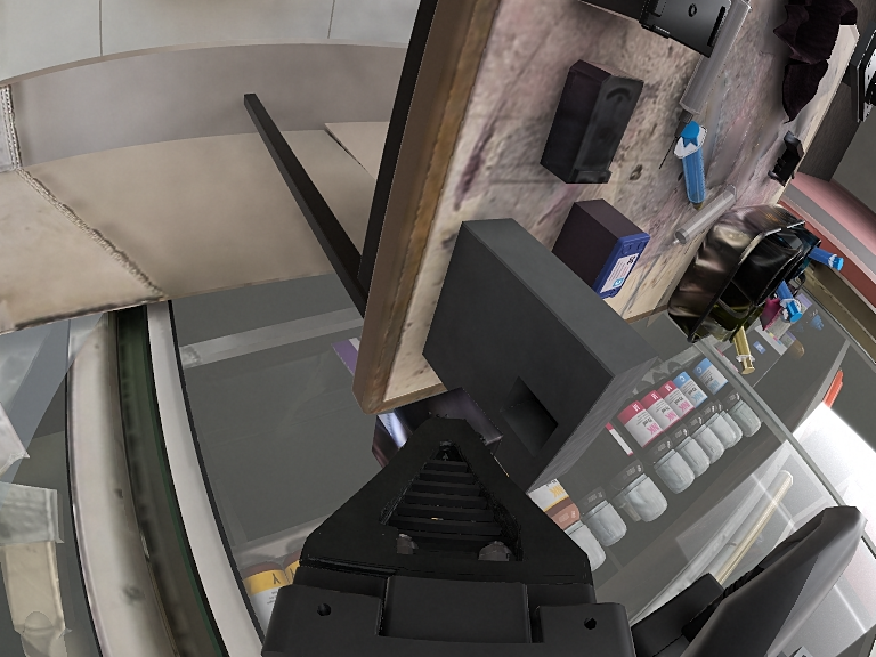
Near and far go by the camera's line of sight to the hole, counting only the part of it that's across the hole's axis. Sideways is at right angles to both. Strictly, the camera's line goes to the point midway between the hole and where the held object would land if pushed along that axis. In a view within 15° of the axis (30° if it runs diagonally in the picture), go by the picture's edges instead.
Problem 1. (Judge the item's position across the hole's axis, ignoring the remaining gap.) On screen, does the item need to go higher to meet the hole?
No

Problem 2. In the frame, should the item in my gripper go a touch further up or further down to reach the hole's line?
down

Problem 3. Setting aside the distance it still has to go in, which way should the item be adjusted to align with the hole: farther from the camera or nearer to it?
Farther

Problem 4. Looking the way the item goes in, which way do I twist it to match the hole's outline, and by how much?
Clockwise, 5°

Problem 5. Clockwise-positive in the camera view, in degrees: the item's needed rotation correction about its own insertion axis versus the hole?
5°

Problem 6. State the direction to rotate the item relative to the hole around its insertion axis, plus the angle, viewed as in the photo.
clockwise, 5°
